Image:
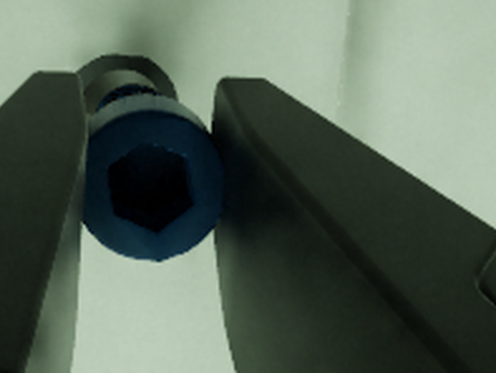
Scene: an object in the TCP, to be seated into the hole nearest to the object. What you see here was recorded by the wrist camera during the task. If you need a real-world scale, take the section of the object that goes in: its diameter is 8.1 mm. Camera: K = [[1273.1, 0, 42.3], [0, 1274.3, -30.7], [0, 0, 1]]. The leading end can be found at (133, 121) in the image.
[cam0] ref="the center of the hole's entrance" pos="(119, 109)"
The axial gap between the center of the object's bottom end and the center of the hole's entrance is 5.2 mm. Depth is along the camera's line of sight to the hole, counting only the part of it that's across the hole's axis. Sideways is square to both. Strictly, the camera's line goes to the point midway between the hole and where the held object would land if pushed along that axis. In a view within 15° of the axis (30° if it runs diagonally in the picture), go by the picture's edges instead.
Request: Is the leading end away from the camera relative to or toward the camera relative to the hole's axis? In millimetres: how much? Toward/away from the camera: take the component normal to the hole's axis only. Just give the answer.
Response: Toward, 0.5 mm

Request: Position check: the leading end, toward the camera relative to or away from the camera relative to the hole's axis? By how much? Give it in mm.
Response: Toward, 0.5 mm

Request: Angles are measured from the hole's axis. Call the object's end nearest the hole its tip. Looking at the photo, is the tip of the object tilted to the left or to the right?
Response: To the right.

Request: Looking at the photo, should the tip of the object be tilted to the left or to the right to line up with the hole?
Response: To the left.

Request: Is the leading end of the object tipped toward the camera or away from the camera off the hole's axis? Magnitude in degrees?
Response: Away, 14 deg
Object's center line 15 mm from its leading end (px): (141, 152)
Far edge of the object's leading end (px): (147, 158)
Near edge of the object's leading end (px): (118, 85)
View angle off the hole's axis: 24 deg
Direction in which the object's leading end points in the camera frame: [0.02, -0.07, 1.00]
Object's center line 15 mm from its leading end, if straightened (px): (159, 185)
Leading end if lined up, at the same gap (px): (127, 128)
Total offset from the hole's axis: 1.0 mm
